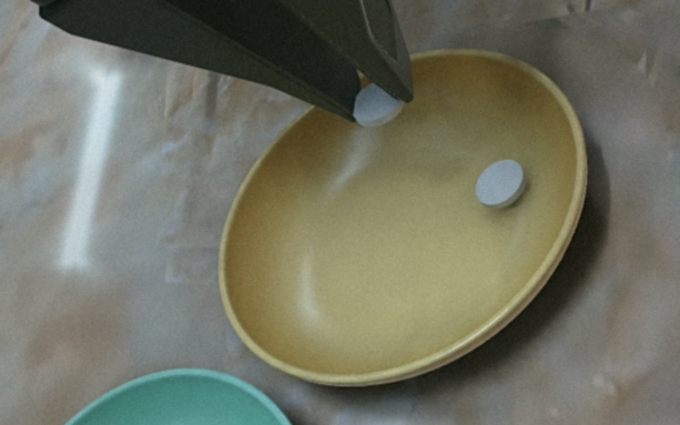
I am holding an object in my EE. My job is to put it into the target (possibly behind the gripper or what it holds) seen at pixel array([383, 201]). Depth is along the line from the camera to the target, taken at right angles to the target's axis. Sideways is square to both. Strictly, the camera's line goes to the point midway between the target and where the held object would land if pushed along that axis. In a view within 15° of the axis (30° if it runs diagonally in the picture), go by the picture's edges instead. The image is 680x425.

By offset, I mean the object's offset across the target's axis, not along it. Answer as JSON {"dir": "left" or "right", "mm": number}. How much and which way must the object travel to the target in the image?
{"dir": "left", "mm": 13}
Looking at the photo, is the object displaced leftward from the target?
No
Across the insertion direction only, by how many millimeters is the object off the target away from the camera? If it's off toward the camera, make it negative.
+3 mm
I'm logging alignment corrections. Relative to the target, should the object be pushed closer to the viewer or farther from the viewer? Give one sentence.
It should be pushed closer to the viewer.
